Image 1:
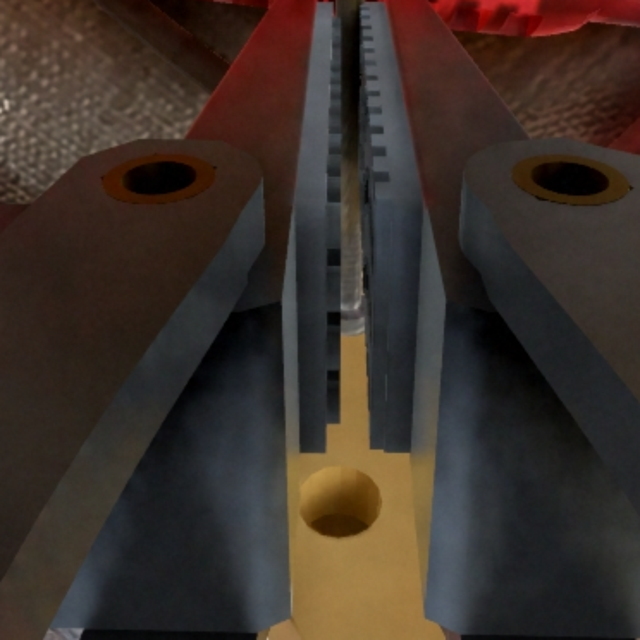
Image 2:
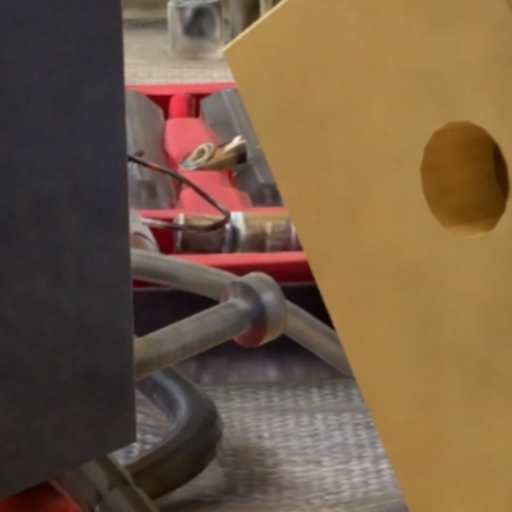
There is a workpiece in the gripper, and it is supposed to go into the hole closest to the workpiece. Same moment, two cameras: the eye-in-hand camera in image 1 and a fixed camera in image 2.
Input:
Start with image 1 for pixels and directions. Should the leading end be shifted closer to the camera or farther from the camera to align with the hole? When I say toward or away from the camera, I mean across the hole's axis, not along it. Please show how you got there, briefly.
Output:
Image 1: leading end at (348, 327), hole at (339, 500)
Image 2: leading end at (270, 302), hole at (464, 178)
Let g be the gap along the axis, d the offset away from image 1's camera, and s the offset to the right in image 1
s ≈ 0.3 mm
In image 1 it looks 23.1 mm out along the axis: 0.6 g + 0.8 d = 23.1
In image 2 it looks 7.8 mm across the axis (down is positive): 0.94 d - 0.35 s = 7.8
Solving: g = 27.3 mm, d = 8.4 mm
So: closer

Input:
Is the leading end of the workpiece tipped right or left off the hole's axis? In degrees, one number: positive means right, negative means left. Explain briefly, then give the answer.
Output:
Leading end at (348, 327)
30 mm back along its center line: (349, 134)
If it were straight, that would be at (354, 147)
The difference has a component of 5.5 px left
At about 7.8 px/mm, that's 5.5 / 7.8 = 0.7 mm
Its rear end leans asin(0.7 / 30) = 1° that way, so its leading end points right
So: +1

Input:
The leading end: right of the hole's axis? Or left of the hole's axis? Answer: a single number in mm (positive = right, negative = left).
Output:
+0.3

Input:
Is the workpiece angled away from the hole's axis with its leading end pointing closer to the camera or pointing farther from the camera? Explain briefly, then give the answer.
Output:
If it were straight, the workpiece would be seen about 48° from end-on
It's seen about 55° from end-on
Its rear end leans 55 - 48 = 7° farther from the camera, so its leading end points closer to the camera
So: closer

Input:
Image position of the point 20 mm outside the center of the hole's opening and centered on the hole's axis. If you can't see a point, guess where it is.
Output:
(343, 407)

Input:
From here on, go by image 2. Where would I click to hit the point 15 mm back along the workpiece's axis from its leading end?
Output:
(154, 351)

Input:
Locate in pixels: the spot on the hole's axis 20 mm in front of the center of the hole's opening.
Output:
(326, 208)

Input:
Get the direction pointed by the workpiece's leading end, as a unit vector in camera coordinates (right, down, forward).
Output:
[0.70, -0.28, 0.66]

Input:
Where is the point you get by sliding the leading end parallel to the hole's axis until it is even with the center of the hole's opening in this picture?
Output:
(458, 254)

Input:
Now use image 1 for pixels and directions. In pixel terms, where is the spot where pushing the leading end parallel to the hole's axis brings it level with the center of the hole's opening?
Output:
(343, 455)

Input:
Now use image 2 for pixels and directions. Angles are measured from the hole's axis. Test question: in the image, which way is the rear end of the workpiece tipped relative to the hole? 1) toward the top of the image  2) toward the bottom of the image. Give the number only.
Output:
2

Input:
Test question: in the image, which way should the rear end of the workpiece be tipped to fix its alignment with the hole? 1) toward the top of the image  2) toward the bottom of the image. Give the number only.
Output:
1
